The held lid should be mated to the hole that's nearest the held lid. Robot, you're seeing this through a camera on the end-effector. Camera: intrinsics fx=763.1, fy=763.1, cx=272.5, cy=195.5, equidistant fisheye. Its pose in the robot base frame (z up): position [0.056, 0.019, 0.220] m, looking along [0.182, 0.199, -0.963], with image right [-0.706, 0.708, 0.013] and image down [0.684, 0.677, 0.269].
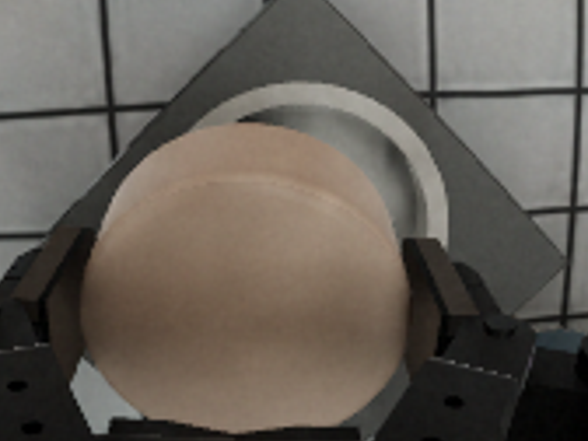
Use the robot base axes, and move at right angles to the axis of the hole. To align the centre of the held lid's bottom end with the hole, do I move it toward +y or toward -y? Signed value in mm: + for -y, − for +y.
-12.0
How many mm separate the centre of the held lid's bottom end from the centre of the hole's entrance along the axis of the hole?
Hard to tell from this far: about 18 to 38 mm. A closer look would help.
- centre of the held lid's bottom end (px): (247, 260)
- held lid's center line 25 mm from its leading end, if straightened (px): (245, 307)
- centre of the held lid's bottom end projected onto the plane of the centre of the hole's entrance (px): (250, 217)
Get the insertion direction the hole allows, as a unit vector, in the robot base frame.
[0.00, 0.00, -1.00]
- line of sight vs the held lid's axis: 31°
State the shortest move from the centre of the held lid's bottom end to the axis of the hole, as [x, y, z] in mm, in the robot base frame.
[-6.2, 12.0, 0.0]
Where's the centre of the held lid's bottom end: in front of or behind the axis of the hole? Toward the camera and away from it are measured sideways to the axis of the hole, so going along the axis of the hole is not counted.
in front
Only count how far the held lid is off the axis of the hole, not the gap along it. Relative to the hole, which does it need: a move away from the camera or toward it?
away
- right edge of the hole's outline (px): (428, 225)
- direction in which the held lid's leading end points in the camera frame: [0.00, -0.45, 0.89]
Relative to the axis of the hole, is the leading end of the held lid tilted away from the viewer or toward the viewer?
toward
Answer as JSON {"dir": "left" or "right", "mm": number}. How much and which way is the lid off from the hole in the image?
{"dir": "left", "mm": 12.7}
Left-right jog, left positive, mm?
-12.7 mm
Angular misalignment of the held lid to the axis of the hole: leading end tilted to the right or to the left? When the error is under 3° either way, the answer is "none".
none
